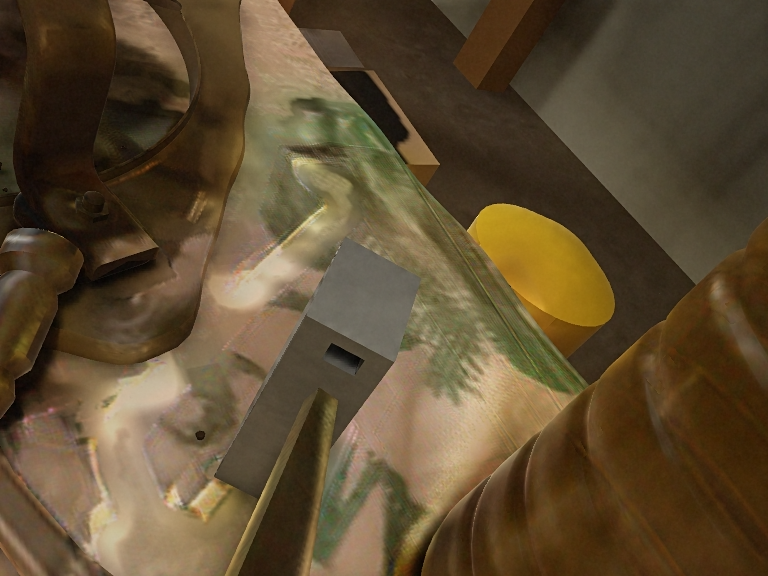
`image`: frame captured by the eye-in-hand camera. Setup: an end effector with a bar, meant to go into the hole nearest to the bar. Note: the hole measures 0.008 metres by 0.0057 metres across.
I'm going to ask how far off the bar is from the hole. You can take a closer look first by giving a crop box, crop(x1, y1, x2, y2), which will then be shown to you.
crop(200, 280, 470, 550)
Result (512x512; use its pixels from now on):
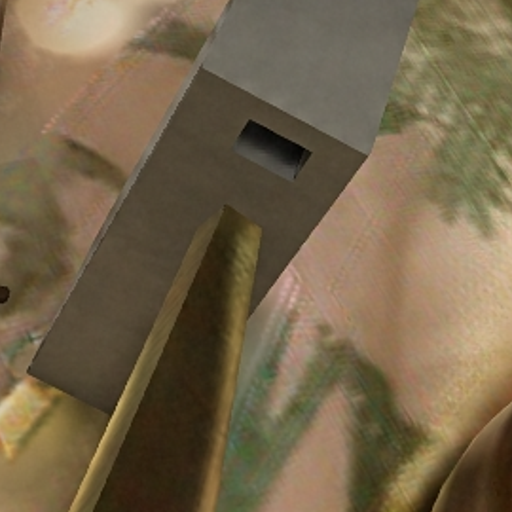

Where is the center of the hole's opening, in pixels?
(271, 151)

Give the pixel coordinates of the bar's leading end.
(230, 227)

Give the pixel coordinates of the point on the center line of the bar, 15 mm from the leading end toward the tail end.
(200, 328)

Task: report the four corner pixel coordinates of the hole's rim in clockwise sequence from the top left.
(249, 118), (312, 152), (292, 182), (229, 149)

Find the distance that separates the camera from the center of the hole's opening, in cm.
15.1 cm

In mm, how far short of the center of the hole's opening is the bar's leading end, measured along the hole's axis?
15 mm

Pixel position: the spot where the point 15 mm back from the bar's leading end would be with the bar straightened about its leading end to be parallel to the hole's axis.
(183, 340)

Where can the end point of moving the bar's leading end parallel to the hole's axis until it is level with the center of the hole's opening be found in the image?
(269, 131)

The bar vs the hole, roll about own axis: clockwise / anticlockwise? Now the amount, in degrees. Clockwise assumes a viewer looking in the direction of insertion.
15° clockwise

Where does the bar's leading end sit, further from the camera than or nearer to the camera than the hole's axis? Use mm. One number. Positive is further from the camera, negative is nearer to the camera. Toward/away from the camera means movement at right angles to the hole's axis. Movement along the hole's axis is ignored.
-3

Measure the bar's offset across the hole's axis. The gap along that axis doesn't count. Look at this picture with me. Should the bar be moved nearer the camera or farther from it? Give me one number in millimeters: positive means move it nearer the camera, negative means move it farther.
-3 mm

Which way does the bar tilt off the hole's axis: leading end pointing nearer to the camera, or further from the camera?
Further

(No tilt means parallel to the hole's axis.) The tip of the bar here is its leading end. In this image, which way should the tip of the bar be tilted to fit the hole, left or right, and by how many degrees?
Right, 4 degrees

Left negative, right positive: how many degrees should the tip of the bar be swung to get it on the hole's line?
4°

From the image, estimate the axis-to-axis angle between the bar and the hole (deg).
10
